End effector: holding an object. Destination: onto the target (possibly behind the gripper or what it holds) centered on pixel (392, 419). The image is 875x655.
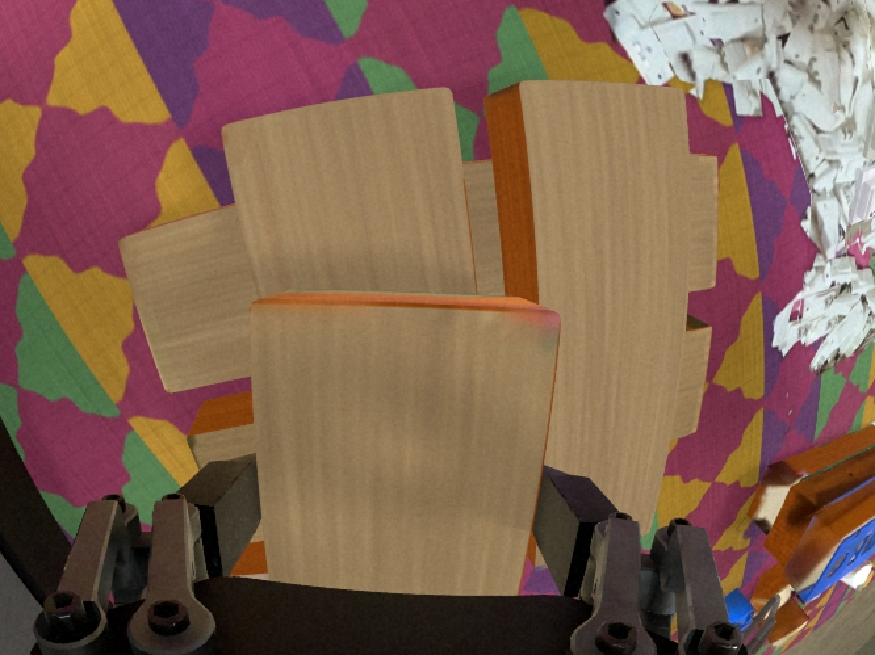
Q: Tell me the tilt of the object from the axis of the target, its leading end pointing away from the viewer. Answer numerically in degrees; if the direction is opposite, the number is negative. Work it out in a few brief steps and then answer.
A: Leading end at [400, 451]
30 mm back along its center line: [398, 492]
If it were straight, that would be at [415, 507]
The difference has a component of 16.5 px toward the viewer
At about 2.55 px/mm, that's 16.5 / 2.55 = 6.5 mm
Its back end leans asin(6.5 / 30) = 13° that way, so its leading end points away from the viewer
Answer: 13

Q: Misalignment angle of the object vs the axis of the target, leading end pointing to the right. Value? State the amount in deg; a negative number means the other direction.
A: 7

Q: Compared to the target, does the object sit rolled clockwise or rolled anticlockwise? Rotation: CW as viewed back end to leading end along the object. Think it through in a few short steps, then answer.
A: Across its leading end, its midline runs from [291, 446] to [510, 455]
Matched to the target, that would run from [293, 465] to [510, 435]
So it's rolled about 11° clockwise
Answer: Clockwise

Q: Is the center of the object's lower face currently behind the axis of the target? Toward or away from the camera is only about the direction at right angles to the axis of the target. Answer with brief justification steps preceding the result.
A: Leading end at [400, 451], target at [392, 419]
Gap along the axis ≈ 23.8 mm
Pushed straight on, it lands at [391, 418]
Its miss has a component of 2.0 px toward the viewer
Scale that way ≈ 2.19 px/mm
Offset = 2.0 / 2.19 = 0.9 mm
Answer: No

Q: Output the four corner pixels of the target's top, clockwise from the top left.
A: [217, 125], [452, 85], [494, 585], [355, 616]

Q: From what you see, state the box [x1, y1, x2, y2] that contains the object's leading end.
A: [287, 288, 525, 578]

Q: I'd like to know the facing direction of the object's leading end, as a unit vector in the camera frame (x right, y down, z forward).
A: [0.04, -0.24, 0.97]
